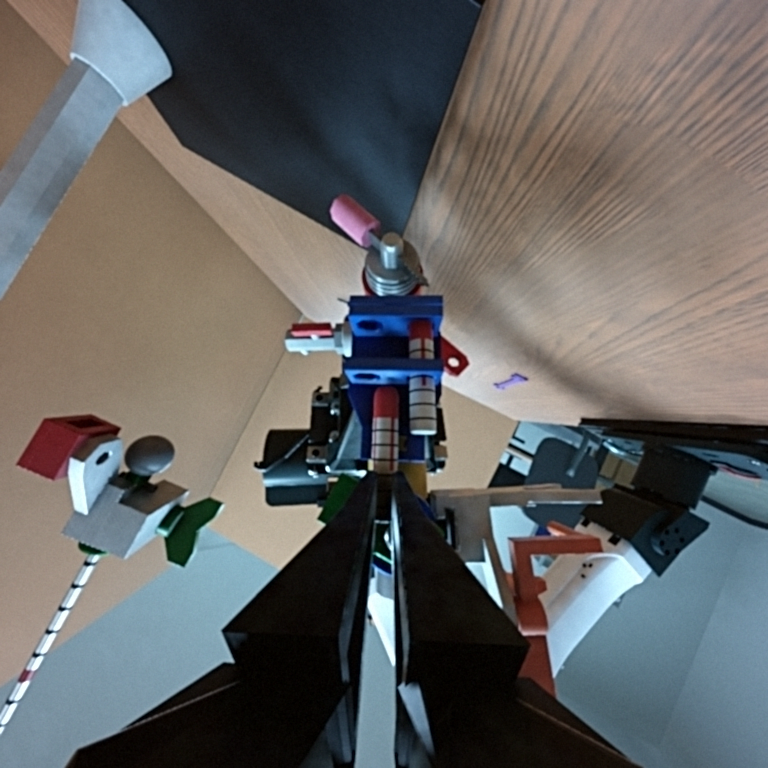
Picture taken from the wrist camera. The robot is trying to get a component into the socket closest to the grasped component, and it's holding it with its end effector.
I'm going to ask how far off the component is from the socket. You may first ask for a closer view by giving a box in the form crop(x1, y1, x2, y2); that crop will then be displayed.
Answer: crop(310, 300, 470, 460)
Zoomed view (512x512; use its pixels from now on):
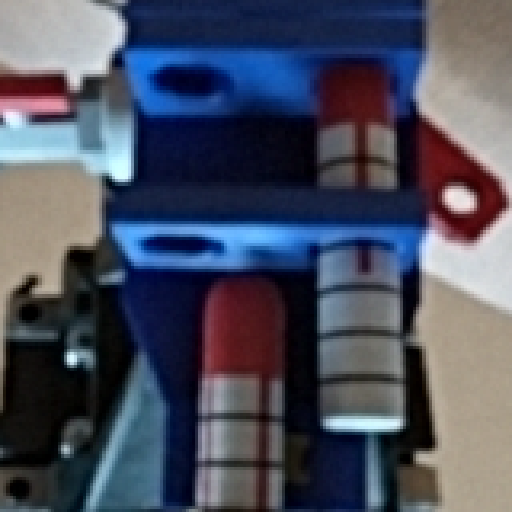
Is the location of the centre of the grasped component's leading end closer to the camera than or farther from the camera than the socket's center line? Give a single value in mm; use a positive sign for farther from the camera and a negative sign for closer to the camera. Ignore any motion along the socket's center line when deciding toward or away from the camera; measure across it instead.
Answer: 2
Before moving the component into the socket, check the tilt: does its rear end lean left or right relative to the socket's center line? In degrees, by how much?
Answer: 0°
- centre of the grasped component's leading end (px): (245, 281)
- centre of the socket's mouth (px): (184, 246)
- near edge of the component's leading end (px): (247, 273)
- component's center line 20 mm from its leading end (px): (241, 452)
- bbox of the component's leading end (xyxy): [213, 273, 278, 289]
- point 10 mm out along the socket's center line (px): (180, 329)
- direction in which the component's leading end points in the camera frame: [0.03, -0.97, 0.26]
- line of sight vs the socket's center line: 74°
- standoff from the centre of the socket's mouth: 4 mm
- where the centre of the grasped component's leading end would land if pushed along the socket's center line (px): (246, 252)
